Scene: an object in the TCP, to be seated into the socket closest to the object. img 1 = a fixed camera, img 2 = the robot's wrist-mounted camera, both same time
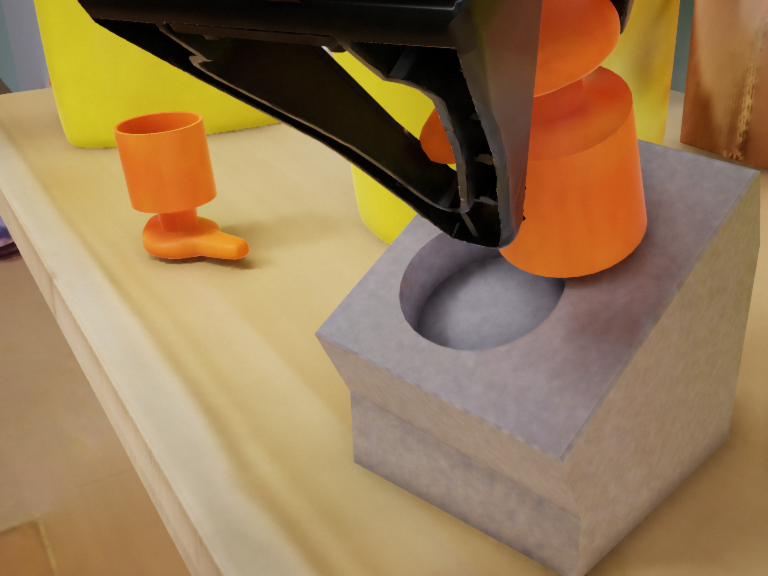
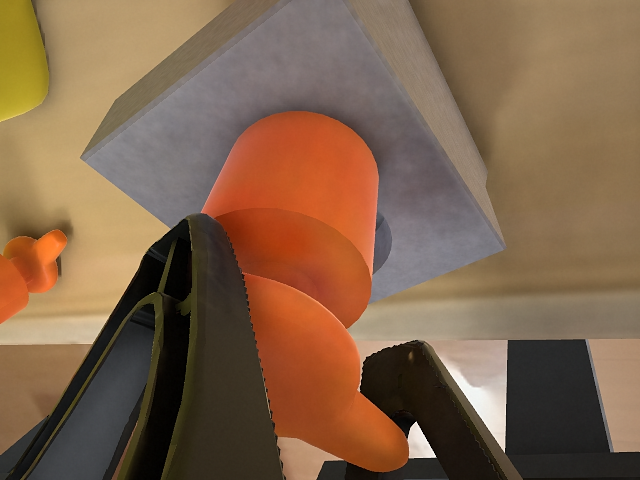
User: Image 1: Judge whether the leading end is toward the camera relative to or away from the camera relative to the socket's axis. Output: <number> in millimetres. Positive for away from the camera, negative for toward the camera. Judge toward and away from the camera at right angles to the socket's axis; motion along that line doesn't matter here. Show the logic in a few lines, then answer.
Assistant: Image 1: leading end at (568, 223), socket at (480, 280)
Image 2: leading end at (302, 181), socket at (318, 245)
Let g be the gap along the axis, d the offset away from image 1's camera, and s the offset to the right in image 1
s ≈ 21.8 mm
In image 1 it looks 5.3 mm out along the axis: 0.66 g + 0.75 d - 0.06 s = 5.3
In image 2 it looks -3.8 mm across the axis (right is positive): -0.99 d + 0.14 s = -3.8
Solving: g = 2.1 mm, d = 6.9 mm
=> 6.9

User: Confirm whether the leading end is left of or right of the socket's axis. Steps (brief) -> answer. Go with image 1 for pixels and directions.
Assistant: Leading end at (568, 223), socket at (480, 280)
Gap along the axis ≈ 2.4 mm
Pushed straight in, it lands at (570, 231)
Its miss has a component of 99.8 px right
Scale that way ≈ 4.59 px/mm
Offset = 99.8 / 4.59 = 21.7 mm
=> right

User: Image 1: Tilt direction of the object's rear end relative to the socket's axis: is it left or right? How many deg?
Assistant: 4° right
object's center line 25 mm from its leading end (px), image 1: (557, 131)
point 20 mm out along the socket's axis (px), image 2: (316, 309)
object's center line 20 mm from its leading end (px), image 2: (290, 241)
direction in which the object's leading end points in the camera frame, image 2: [0.08, -0.64, 0.76]
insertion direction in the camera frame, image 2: [0.02, -0.71, 0.70]
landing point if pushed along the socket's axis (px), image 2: (302, 175)
